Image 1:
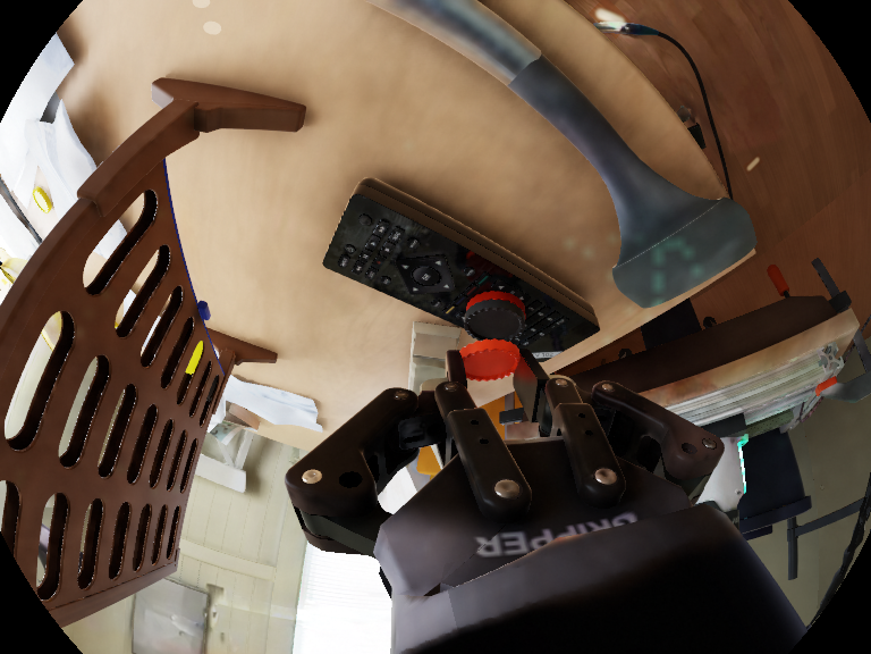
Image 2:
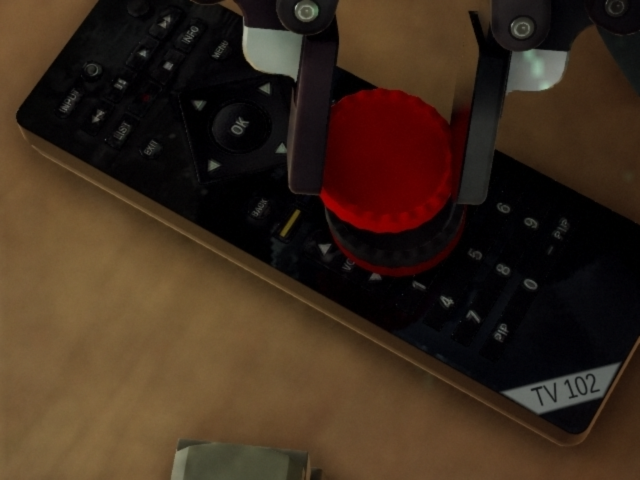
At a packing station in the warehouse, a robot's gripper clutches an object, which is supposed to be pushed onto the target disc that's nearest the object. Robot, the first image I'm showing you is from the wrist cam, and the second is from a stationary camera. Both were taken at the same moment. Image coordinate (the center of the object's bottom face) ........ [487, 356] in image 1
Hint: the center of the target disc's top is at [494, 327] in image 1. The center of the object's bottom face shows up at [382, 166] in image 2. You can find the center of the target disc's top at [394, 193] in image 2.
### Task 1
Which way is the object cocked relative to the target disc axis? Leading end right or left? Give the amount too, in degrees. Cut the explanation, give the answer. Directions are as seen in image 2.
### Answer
Left, 7 deg

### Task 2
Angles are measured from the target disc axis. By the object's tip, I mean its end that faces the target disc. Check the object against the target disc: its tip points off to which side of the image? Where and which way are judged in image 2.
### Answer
Left

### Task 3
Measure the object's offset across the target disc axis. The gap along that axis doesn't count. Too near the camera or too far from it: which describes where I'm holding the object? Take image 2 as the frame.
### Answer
Too near the camera.

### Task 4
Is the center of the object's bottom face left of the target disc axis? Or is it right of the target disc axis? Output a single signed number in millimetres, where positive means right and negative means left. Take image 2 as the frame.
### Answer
-3
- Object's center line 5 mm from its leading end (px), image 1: [488, 364]
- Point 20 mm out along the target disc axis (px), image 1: [494, 360]
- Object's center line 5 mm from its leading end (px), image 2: [385, 156]
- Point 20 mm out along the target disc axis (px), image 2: [396, 157]
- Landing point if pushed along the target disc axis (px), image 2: [381, 197]
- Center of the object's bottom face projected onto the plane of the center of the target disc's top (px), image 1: [488, 327]
